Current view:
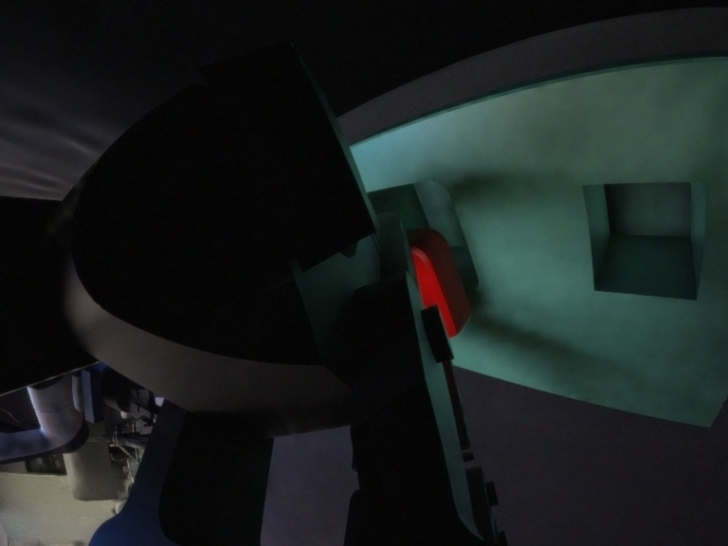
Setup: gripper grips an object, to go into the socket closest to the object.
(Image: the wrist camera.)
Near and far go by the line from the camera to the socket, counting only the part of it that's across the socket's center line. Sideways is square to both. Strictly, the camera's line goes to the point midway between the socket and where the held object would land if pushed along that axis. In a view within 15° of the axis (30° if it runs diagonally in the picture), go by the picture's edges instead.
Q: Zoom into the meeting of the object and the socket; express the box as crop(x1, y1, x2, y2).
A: crop(220, 110, 520, 410)
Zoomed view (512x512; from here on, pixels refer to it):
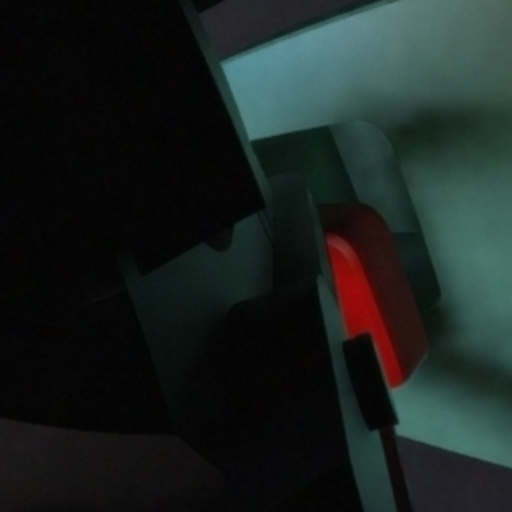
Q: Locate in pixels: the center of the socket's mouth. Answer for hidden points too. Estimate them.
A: x=335, y=223
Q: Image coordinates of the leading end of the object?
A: x=340, y=279
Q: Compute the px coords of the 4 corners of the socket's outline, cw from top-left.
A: x=231, y=144, x=380, y=115, x=448, y=314, x=303, y=296
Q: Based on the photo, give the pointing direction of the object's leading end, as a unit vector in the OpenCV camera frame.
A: [0.66, -0.56, 0.49]
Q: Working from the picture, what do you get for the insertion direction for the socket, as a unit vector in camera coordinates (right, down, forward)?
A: [0.67, -0.57, 0.48]
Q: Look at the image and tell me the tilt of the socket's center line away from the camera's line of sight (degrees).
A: 50.7
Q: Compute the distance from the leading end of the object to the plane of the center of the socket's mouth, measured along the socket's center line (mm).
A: 5
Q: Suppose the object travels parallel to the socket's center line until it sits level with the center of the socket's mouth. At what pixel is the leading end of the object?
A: x=358, y=262
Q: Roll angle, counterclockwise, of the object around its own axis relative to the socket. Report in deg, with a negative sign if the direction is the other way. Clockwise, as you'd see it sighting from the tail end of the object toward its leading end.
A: 0.3
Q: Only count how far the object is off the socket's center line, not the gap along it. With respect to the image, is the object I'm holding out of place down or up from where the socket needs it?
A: down
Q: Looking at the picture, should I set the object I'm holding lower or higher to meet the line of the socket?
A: higher
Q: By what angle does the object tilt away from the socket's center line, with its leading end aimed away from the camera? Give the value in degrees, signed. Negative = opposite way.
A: 1.0
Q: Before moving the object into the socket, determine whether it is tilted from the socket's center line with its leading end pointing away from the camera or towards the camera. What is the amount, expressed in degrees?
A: 1.0° away
